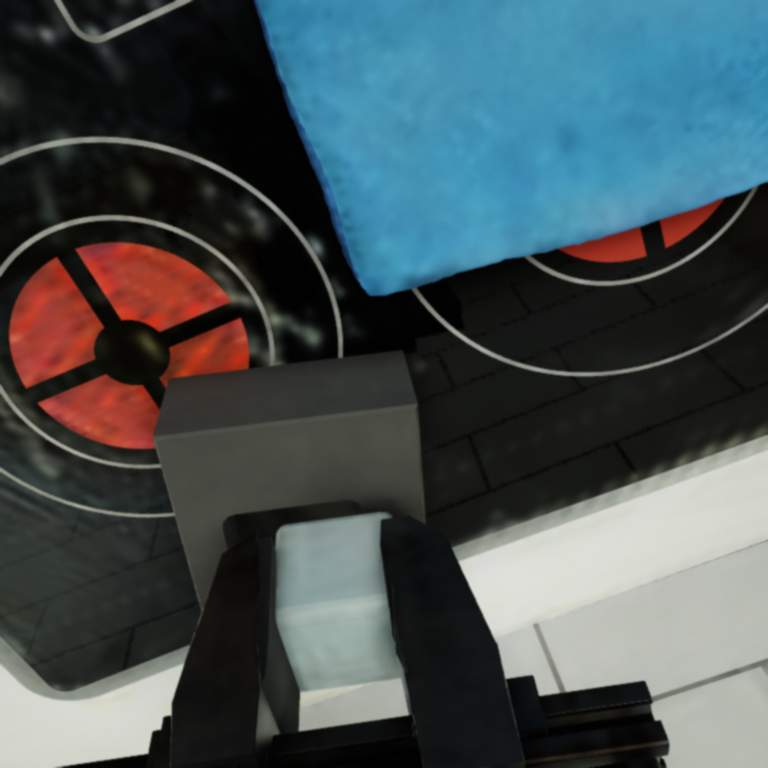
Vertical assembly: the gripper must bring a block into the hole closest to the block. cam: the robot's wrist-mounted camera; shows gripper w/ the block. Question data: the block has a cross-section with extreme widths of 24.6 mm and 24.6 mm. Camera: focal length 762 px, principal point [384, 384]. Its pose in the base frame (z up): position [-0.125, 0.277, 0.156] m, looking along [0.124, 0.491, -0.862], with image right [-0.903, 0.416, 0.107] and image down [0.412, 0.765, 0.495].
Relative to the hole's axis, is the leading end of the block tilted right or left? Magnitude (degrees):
2° right
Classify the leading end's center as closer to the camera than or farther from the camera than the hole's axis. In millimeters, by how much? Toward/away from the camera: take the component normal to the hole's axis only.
5.1 mm closer
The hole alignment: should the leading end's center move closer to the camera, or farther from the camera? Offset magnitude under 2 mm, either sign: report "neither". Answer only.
Farther
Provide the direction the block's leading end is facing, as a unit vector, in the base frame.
[-0.07, -0.07, -1.00]
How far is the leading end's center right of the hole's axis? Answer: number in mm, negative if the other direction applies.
9.1
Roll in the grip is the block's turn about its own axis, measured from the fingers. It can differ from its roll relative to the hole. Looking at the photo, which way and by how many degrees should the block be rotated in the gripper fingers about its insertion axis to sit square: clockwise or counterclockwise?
counterclockwise, 2°
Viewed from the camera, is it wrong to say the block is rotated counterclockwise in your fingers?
Yes
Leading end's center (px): [341, 553]
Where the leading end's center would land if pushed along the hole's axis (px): [340, 539]
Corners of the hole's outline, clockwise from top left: [219, 516], [360, 498], [372, 599], [243, 616]
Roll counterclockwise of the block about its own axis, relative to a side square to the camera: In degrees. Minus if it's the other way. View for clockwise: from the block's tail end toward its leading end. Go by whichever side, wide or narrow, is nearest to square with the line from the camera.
6
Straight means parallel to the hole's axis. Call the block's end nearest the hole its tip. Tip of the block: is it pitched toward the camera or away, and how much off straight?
Toward, 5°
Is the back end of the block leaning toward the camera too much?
No
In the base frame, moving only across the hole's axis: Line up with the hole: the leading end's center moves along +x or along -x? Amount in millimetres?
10.4 mm +x
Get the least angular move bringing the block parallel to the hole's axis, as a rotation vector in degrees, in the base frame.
[4, -4, 0]
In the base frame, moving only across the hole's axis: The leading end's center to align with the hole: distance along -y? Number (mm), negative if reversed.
-0.7
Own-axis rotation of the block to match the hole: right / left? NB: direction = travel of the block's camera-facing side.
Right
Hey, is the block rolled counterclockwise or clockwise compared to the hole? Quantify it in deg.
2° counterclockwise
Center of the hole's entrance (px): [300, 559]
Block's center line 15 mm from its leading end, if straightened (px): [346, 605]
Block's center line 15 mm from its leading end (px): [344, 610]
